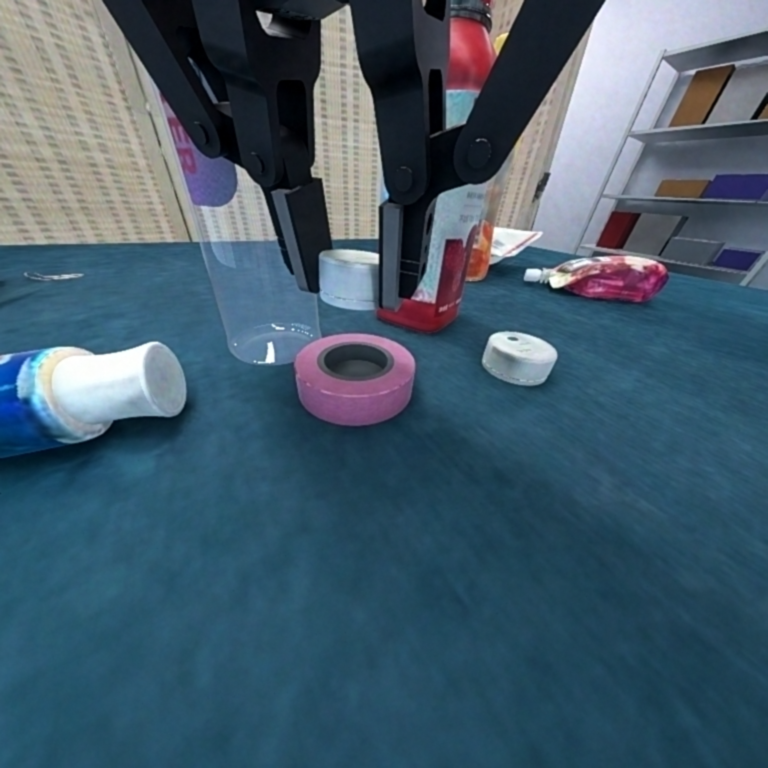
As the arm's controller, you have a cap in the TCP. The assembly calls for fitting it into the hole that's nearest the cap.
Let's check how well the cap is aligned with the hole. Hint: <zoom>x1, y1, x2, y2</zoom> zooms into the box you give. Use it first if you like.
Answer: <zoom>240, 240, 420, 420</zoom>
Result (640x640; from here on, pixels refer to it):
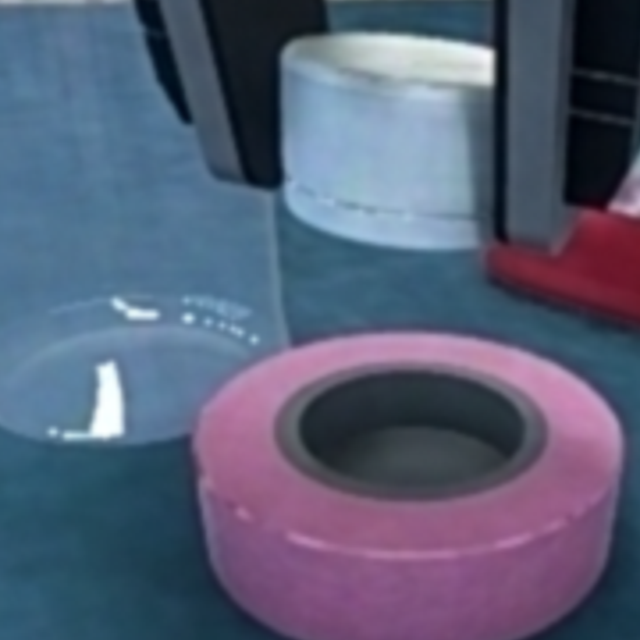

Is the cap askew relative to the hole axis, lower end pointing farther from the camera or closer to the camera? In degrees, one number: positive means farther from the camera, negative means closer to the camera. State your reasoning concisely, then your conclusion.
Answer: Lower end at [413, 208]
10 mm back along its center line: [417, 126]
If it were straight, that would be at [413, 126]
The difference has a component of 0.5 px farther from the camera
At about 2.1 px/mm, that's 0.5 / 2.1 = 0.2 mm
Its top leans asin(0.2 / 10) = 1° that way, so its lower end points closer to the camera
Final answer: -1

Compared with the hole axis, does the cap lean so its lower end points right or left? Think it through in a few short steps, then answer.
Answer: Lower end at [413, 208]
10 mm back along its center line: [417, 126]
If it were straight, that would be at [413, 126]
The difference has a component of 4.2 px right
At about 8.29 px/mm, that's 4.2 / 8.29 = 0.5 mm
Its top leans asin(0.5 / 10) = 3° that way, so its lower end points left
Final answer: Left

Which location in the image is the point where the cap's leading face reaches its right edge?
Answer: [535, 218]

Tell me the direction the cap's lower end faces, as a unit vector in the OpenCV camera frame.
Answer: [-0.11, 0.82, 0.56]

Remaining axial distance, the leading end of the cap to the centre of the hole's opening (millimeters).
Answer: 31.4 mm

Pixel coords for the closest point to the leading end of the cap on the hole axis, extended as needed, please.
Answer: [413, 209]

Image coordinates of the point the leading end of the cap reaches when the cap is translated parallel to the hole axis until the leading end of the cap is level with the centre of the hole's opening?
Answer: [413, 421]
